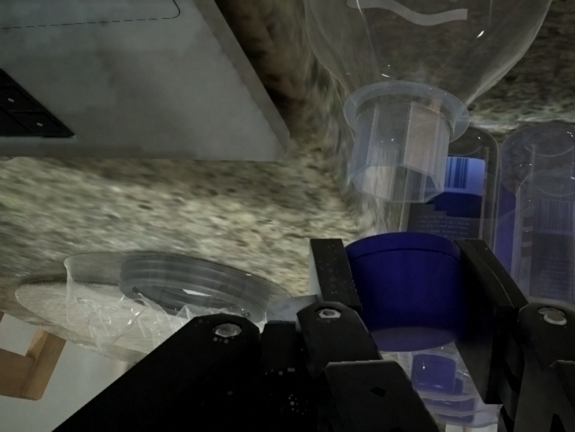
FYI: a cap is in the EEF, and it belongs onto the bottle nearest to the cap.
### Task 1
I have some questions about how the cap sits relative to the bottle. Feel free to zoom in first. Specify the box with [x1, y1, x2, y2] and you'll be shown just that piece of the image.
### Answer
[260, 130, 520, 390]
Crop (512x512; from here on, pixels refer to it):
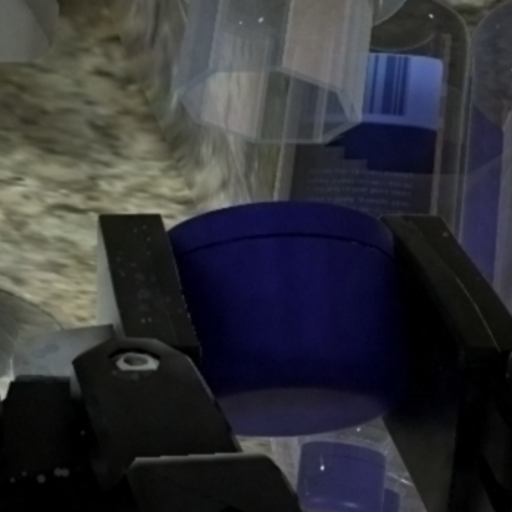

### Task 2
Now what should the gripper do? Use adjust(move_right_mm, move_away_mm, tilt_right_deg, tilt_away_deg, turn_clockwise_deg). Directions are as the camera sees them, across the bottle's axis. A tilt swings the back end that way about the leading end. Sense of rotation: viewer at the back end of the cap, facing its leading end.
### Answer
adjust(-2.8, 0.8, -11, 2, 0)

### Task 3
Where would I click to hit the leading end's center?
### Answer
(270, 247)

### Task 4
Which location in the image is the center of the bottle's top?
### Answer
(267, 107)

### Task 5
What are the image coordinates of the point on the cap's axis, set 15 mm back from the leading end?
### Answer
(280, 366)

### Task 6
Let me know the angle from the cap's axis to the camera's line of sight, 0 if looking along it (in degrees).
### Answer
69

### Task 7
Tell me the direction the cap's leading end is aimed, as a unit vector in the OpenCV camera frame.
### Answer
[-0.01, -0.91, 0.42]

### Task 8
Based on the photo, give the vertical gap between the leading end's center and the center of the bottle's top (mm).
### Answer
19.1

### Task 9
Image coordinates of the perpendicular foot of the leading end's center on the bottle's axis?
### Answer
(247, 246)

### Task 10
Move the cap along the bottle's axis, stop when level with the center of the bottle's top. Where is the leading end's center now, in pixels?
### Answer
(289, 107)
